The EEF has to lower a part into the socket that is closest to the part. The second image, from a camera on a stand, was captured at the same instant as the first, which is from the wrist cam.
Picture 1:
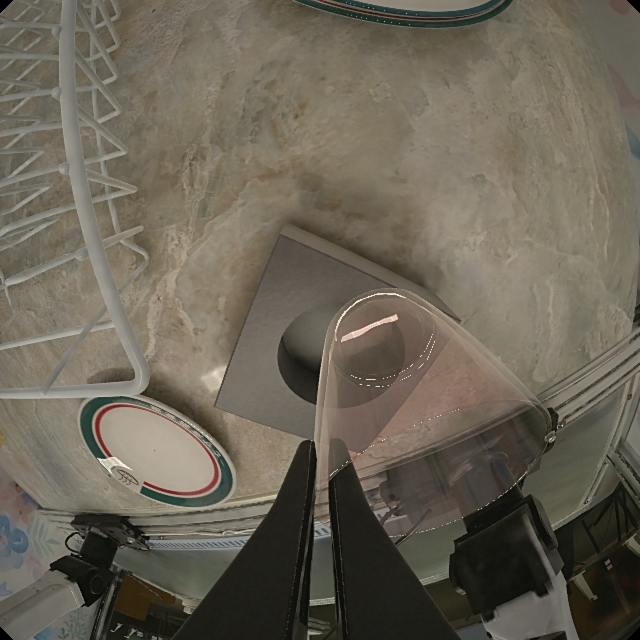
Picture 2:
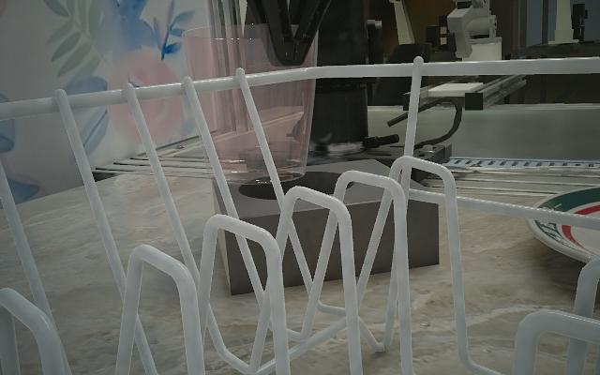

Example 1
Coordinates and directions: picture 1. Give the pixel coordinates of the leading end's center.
x=381, y=339

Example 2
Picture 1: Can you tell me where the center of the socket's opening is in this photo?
x=342, y=360

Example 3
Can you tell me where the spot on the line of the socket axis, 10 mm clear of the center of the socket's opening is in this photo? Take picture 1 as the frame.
x=343, y=370

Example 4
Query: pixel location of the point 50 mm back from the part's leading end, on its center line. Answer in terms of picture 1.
x=409, y=405

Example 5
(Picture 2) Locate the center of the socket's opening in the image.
x=296, y=184

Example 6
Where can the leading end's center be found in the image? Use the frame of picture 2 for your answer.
x=257, y=177

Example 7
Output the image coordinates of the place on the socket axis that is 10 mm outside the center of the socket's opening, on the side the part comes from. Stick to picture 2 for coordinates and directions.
x=295, y=168

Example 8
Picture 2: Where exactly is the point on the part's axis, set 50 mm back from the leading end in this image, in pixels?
x=253, y=99

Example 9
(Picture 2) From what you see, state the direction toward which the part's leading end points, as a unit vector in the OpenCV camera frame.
[0.04, 0.99, 0.16]

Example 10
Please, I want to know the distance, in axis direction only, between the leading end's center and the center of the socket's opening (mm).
4.5 mm

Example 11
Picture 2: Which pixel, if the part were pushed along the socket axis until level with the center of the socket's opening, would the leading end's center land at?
x=258, y=184

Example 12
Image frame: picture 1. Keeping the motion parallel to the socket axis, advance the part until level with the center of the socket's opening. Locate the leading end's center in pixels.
x=380, y=335

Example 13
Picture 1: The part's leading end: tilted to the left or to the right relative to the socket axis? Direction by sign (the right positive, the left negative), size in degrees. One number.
-1

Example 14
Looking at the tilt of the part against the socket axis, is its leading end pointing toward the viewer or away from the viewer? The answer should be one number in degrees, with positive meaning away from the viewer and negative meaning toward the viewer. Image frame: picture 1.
-5

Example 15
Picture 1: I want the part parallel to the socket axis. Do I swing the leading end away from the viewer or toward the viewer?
Away

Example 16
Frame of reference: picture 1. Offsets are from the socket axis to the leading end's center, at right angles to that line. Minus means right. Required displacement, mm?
24.2 mm

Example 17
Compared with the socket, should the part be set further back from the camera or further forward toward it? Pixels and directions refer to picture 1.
Further back

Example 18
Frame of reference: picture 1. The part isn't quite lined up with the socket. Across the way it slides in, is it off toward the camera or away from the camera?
toward

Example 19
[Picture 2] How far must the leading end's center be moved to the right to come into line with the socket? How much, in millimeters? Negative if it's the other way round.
+24.5

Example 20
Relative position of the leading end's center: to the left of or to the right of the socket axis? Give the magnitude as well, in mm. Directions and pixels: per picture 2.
Left, 24.5 mm
